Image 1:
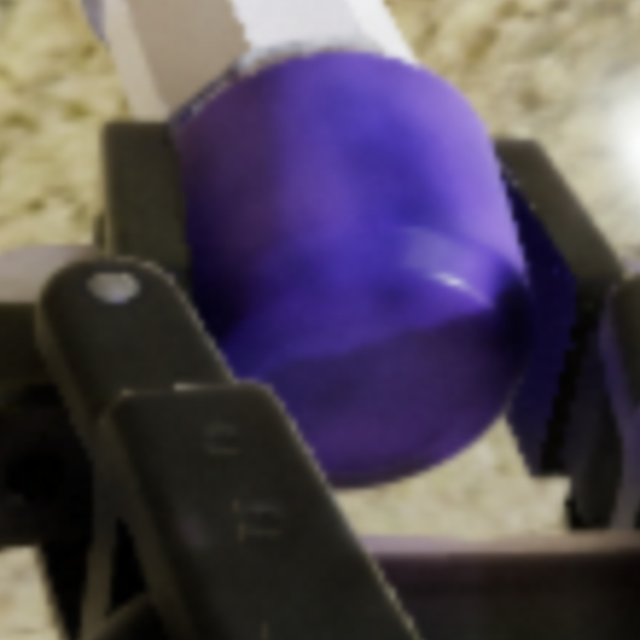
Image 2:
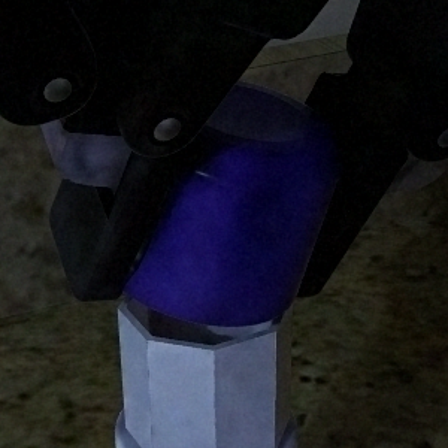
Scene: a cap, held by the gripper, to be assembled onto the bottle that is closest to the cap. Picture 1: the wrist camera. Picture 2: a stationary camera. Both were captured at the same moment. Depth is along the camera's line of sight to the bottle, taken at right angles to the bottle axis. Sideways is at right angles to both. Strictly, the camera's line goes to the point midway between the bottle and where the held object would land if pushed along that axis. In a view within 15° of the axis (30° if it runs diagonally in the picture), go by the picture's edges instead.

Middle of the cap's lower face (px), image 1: [324, 176]
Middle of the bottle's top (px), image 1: [292, 135]
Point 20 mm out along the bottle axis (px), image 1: [352, 276]
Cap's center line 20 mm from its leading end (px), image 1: [349, 312]
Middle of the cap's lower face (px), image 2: [195, 273]
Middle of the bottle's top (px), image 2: [204, 302]
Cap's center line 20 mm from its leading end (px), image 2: [222, 173]
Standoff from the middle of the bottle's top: 6.4 mm
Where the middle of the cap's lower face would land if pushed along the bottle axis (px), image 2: [196, 304]
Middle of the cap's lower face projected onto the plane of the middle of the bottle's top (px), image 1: [305, 134]
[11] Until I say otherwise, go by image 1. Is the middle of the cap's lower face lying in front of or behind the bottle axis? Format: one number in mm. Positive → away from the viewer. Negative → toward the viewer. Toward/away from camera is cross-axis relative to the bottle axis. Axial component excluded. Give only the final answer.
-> 0.7
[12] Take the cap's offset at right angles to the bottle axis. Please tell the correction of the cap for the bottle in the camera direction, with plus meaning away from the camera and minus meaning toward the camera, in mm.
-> -0.7 mm
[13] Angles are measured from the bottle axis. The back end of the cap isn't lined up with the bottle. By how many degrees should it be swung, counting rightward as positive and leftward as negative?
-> +9°
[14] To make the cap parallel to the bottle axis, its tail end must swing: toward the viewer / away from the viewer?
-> Away
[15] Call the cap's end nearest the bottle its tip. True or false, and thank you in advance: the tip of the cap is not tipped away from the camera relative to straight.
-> False
